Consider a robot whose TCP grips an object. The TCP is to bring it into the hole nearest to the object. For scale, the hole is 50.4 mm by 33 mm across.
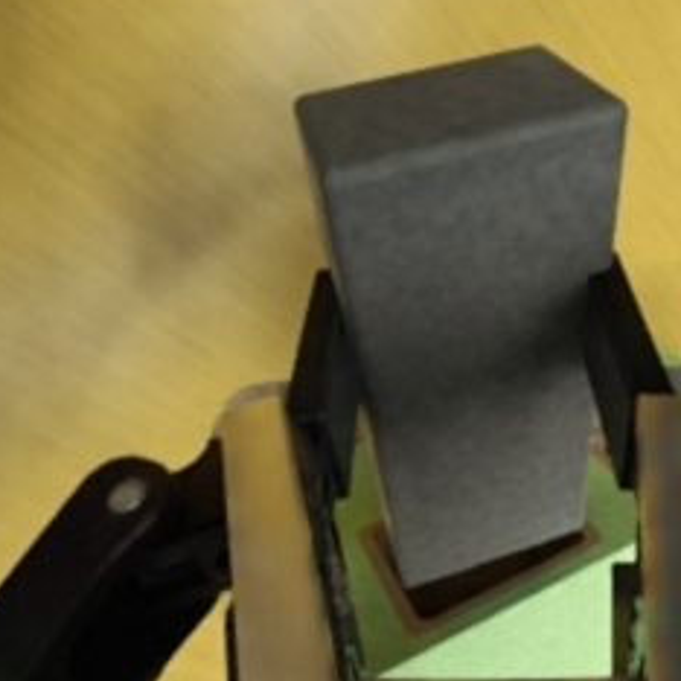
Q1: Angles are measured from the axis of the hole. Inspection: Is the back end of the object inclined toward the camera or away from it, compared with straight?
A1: The back end is inclined 15° toward the camera.
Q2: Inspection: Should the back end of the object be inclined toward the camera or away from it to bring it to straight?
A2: The back end should be inclined 15° away from the camera.
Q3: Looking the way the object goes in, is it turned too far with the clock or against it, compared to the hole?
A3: With it
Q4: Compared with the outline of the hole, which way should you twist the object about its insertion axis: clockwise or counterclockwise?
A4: Twist it counterclockwise.
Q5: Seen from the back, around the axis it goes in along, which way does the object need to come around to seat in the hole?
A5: Counterclockwise
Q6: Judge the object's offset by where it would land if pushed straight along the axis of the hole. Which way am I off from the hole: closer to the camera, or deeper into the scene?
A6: Deeper into the scene.
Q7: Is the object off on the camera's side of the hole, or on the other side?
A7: the other side
